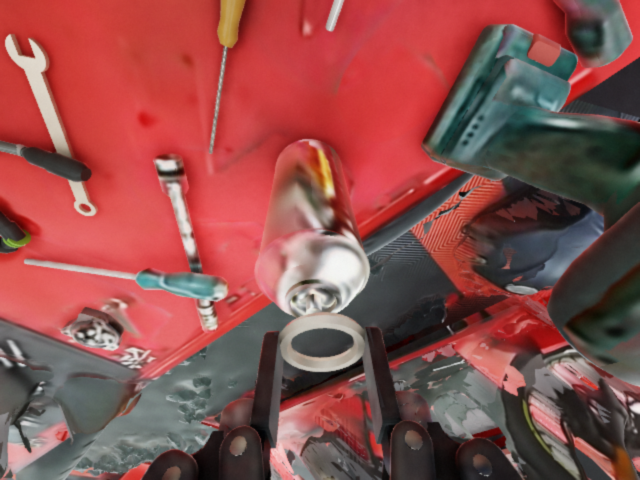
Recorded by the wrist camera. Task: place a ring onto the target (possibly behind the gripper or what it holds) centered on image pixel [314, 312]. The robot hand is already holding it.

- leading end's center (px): (322, 338)
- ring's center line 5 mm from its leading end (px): (322, 348)
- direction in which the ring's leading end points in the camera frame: [-0.03, -0.60, 0.80]
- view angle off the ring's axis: 56 deg
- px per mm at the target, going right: 2.0
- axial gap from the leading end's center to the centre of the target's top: 14.6 mm
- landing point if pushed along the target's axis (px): (320, 312)
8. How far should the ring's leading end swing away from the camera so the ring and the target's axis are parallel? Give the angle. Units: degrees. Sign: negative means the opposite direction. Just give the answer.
-1
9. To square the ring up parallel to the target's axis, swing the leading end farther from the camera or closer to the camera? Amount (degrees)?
closer, 1 deg
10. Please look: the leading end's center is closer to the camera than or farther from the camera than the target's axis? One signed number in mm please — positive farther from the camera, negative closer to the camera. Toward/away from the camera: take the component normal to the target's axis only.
0.8
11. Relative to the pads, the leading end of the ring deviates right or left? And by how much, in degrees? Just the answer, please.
0 deg
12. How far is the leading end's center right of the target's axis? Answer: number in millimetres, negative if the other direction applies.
3.4
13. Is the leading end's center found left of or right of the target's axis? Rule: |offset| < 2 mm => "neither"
right
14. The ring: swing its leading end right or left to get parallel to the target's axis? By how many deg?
left, 1 deg
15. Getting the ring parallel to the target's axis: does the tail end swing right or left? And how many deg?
right, 1 deg
